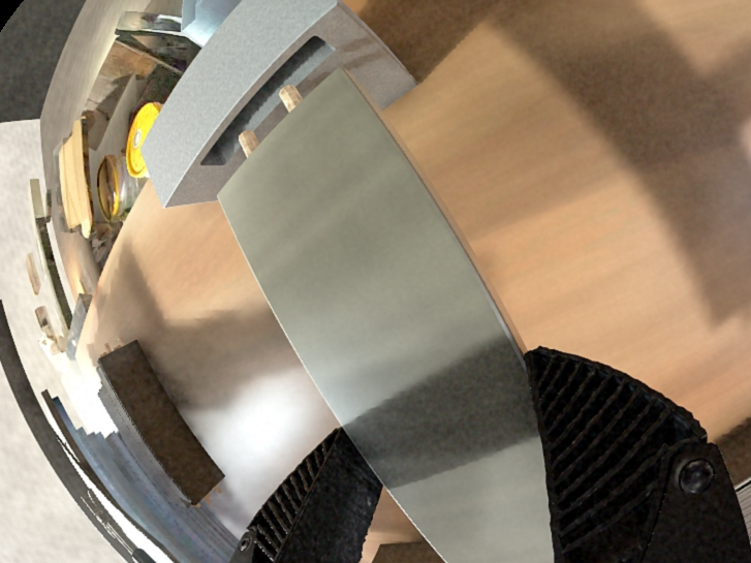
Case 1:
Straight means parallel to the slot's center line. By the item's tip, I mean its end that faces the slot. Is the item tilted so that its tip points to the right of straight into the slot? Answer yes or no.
yes
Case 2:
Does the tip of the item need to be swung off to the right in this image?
No.
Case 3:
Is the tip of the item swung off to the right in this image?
Yes.
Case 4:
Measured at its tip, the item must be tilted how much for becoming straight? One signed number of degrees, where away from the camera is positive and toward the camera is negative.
-5°
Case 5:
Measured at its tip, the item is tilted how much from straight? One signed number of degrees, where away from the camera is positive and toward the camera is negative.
+5°
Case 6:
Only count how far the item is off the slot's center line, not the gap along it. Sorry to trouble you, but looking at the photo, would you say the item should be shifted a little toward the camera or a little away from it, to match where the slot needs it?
away
